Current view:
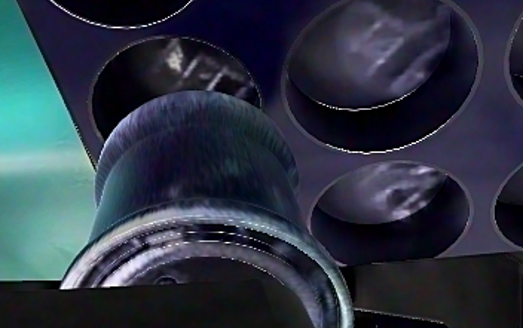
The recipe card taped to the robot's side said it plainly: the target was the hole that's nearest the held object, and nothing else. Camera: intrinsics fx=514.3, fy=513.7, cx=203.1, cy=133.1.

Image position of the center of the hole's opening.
(175, 114)
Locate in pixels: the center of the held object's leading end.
(196, 179)
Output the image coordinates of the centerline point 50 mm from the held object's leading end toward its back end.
(200, 275)
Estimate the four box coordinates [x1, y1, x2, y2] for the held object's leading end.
[98, 89, 293, 255]
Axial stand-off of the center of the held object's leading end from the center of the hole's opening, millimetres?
41.9 mm
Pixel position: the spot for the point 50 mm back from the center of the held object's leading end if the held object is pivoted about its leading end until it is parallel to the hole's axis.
(178, 294)
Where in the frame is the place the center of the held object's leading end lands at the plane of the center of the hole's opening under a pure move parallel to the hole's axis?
(206, 115)
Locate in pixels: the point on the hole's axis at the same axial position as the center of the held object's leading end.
(160, 177)
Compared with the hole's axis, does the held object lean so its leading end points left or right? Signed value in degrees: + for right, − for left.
-5
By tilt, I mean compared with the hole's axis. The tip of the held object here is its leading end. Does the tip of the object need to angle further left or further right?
Further right
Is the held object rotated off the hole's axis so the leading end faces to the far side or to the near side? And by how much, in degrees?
Far side, 10 deg
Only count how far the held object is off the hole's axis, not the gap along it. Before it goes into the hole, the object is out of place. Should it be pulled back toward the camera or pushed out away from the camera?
Pushed out
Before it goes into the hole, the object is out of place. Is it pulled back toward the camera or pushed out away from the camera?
Pulled back
